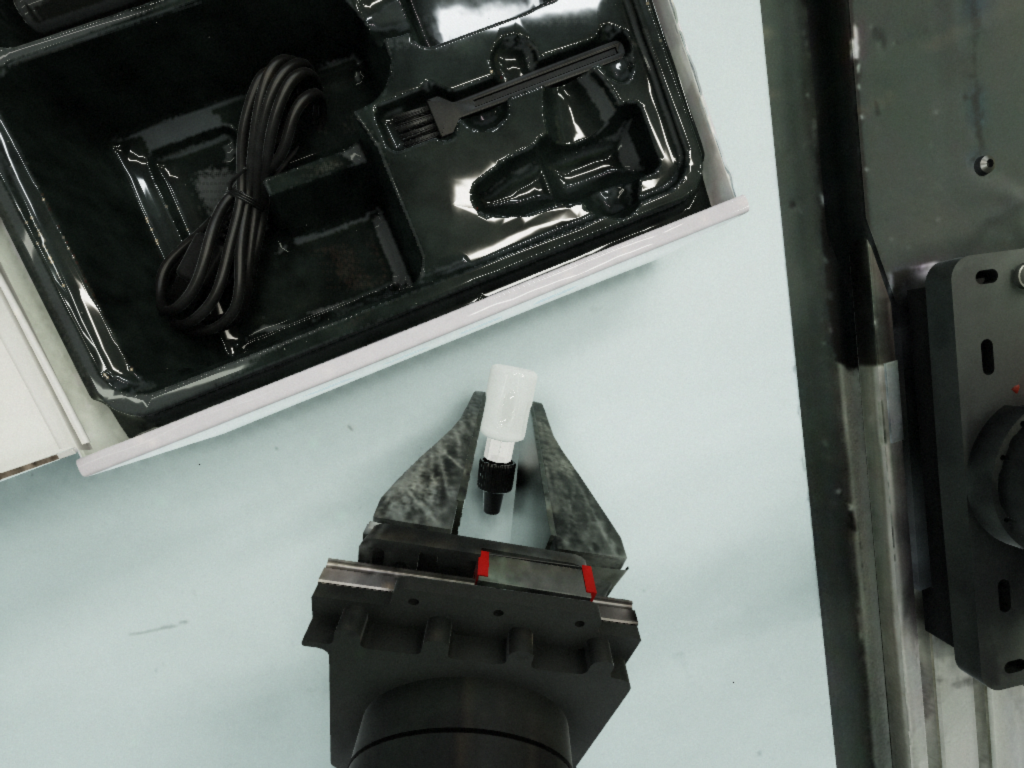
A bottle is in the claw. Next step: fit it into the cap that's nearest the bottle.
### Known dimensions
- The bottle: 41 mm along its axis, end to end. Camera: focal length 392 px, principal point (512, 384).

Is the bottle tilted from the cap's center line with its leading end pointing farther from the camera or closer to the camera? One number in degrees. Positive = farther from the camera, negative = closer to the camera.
3
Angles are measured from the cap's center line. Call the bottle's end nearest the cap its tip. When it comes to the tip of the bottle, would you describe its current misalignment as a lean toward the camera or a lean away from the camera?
Away
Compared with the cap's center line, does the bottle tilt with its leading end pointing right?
No
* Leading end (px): (497, 458)
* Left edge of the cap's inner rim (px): (482, 458)
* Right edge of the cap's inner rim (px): (513, 462)
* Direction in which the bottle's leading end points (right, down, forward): [-0.19, 0.98, 0.10]
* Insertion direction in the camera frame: [-0.13, 0.99, 0.04]
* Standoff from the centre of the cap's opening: 1 mm
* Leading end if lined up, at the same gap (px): (498, 458)
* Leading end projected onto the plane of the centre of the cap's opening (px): (497, 460)
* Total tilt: 5°
